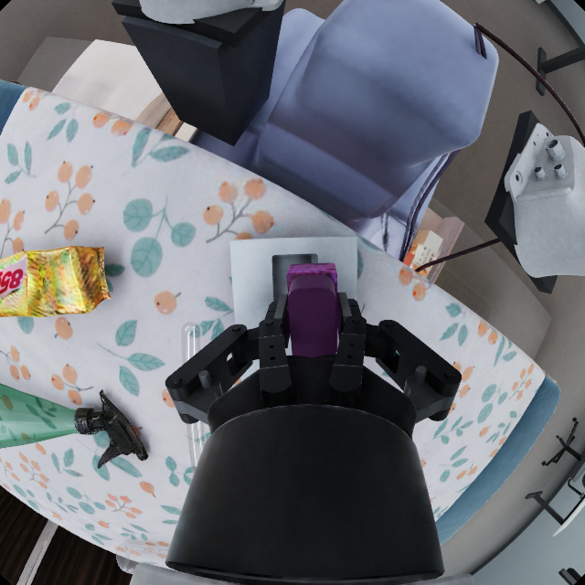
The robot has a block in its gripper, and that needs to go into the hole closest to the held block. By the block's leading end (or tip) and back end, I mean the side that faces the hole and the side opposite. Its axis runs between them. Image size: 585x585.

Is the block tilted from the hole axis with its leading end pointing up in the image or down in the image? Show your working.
Leading end at (314, 304)
30 mm back along its center line: (313, 324)
If it were straight, that would be at (324, 315)
The difference has a component of 9.3 px down in the image
At about 1.49 px/mm, that's 9.3 / 1.49 = 6.2 mm
Its back end leans asin(6.2 / 30) = 12° that way, so its leading end points up in the image
Final answer: up

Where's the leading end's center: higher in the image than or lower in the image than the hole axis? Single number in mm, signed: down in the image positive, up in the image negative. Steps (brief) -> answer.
Leading end at (314, 304), hole at (296, 297)
Gap along the axis ≈ 10.2 mm
Pushed straight in, it lands at (311, 301)
Its miss has a component of 4.5 px down in the image
Scale that way ≈ 1.27 px/mm
Offset = 4.5 / 1.27 = 3.5 mm
Final answer: 3.5

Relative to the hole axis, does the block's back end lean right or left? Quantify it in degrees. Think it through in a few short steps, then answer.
Leading end at (314, 304)
30 mm back along its center line: (313, 324)
If it were straight, that would be at (324, 315)
The difference has a component of 10.1 px left
At about 1.51 px/mm, that's 10.1 / 1.51 = 6.7 mm
Its back end leans asin(6.7 / 30) = 13° that way, so its leading end points right
Final answer: 13° left

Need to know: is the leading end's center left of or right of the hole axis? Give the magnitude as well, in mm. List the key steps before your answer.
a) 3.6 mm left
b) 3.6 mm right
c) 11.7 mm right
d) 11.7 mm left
Leading end at (314, 304), hole at (296, 297)
Gap along the axis ≈ 10.2 mm
Pushed straight in, it lands at (311, 301)
Its miss has a component of 15.0 px right
Scale that way ≈ 1.28 px/mm
Offset = 15.0 / 1.28 = 11.7 mm
Final answer: c

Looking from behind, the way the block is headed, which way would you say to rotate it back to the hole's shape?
Clockwise.

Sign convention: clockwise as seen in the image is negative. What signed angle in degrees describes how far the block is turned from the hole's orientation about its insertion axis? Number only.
3
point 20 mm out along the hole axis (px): (300, 303)
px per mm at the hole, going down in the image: 1.3
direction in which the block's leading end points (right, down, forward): [0.08, -0.39, 0.92]
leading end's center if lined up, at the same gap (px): (298, 300)
